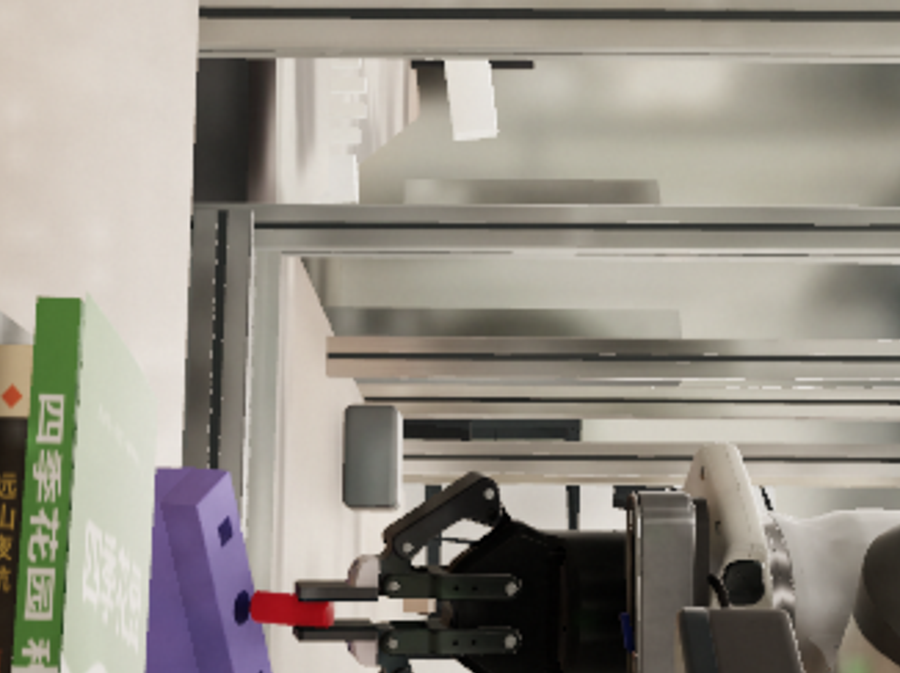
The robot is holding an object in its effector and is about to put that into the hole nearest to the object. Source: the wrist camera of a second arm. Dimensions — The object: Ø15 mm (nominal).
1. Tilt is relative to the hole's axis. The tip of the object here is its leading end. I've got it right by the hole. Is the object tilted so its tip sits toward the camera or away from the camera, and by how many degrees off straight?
Tip toward the camera, 7°
